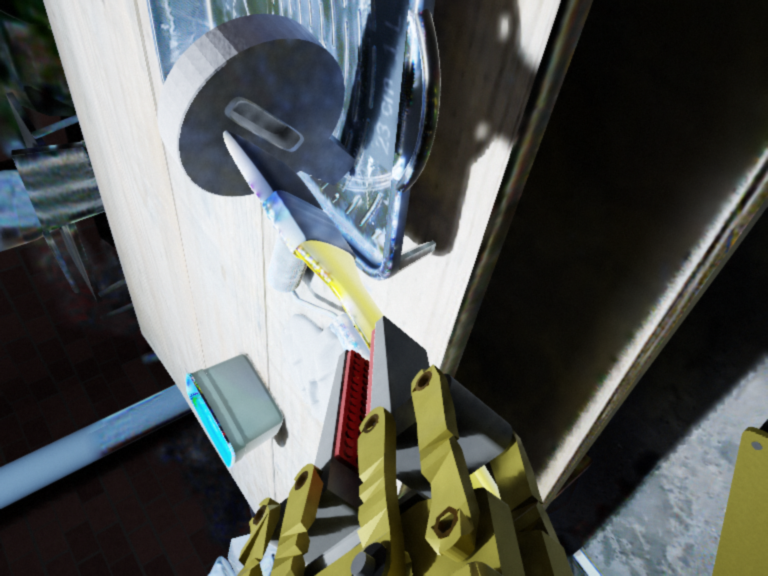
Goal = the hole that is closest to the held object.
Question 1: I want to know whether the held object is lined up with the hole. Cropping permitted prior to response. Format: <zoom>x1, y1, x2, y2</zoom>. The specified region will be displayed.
<zoom>160, 0, 490, 330</zoom>
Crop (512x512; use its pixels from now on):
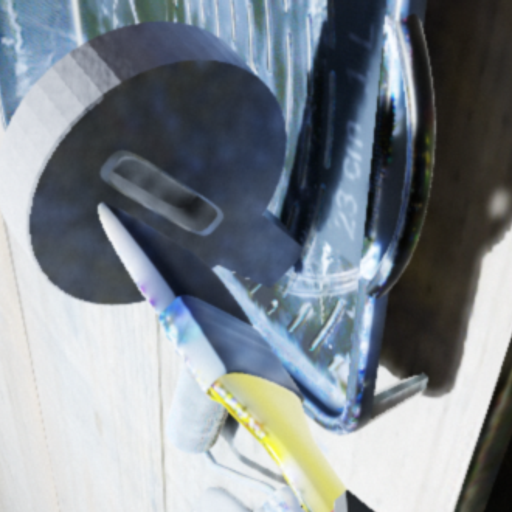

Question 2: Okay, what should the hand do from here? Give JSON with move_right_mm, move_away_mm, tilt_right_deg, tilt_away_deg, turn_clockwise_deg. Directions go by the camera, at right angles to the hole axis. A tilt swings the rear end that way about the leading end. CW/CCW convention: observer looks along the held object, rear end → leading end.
{"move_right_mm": 11.4, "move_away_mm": 8.6, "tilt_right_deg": 4, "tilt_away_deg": 0, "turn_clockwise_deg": -2}

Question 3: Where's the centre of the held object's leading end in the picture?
[151, 234]

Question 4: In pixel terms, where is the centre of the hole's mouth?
[167, 196]

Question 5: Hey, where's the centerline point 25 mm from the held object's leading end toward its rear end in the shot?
[188, 291]

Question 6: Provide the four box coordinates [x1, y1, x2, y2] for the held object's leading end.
[99, 202, 196, 261]

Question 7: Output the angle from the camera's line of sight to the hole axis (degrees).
50

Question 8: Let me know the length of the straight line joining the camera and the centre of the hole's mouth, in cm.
29.6 cm

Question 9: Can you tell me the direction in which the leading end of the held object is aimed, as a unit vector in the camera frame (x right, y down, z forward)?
[-0.53, -0.77, 0.35]

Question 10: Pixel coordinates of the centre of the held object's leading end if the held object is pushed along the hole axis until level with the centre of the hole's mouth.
[127, 204]
